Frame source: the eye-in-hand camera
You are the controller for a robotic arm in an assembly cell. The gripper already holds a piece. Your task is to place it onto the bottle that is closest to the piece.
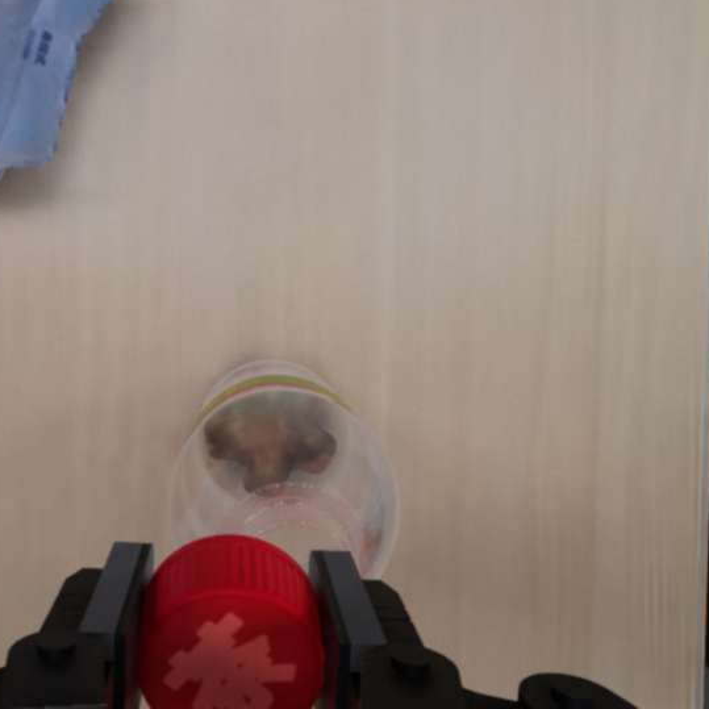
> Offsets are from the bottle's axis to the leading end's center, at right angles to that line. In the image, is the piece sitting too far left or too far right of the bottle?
Left
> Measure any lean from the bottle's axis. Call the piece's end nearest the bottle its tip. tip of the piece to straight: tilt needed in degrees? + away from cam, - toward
+13.3°
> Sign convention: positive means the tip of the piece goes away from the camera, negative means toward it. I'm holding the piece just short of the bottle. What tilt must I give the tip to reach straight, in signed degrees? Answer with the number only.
13.3
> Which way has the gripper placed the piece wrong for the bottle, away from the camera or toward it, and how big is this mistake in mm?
Toward the camera, 0.6 mm.
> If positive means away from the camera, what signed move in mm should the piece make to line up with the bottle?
+0.6 mm
